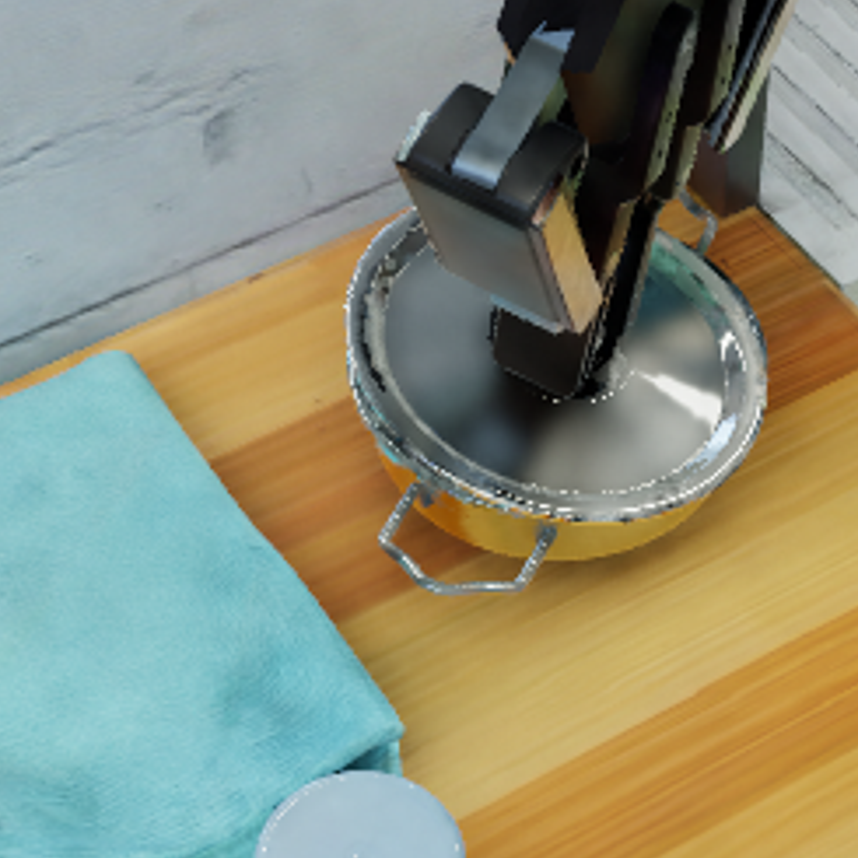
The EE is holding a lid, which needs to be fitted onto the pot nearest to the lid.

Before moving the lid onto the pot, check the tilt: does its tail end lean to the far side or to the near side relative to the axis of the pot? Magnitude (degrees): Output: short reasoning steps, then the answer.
Bottom at (555, 353)
10 mm back along its center line: (566, 325)
If it were straight, that would be at (556, 323)
The difference has a component of 1.0 px to the near side
At about 3.2 px/mm, that's 1.0 / 3.2 = 0.3 mm
Its tail end leans asin(0.3 / 10) = 2° that way, so its bottom points to the far side
Answer: 2° to the near side

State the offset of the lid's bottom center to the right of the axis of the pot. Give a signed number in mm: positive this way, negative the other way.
-0.4

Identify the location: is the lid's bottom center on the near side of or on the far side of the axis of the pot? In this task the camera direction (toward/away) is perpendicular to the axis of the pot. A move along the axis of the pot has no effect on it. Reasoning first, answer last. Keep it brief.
Bottom at (555, 353), pot at (557, 352)
Gap along the axis ≈ 11.4 mm
Pushed straight on, it lands at (553, 387)
Its miss has a component of 35.0 px to the near side
Scale that way ≈ 3.13 px/mm
Offset = 35.0 / 3.13 = 11.2 mm
Answer: near side

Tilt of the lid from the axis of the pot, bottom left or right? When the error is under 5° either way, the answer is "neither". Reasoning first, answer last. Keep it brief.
Bottom at (555, 353)
10 mm back along its center line: (566, 325)
If it were straight, that would be at (556, 323)
The difference has a component of 10.0 px right
At about 4.43 px/mm, that's 10.0 / 4.43 = 2.3 mm
Its tail end leans asin(2.3 / 10) = 13° that way, so its bottom points left
Answer: left
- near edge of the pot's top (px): (549, 516)
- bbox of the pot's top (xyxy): [345, 207, 768, 515]
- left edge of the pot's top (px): (346, 343)
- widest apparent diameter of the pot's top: 423 px
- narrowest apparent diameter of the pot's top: 307 px
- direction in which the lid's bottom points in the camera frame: [-0.21, 0.56, 0.80]
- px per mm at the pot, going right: 4.2
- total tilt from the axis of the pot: 13°
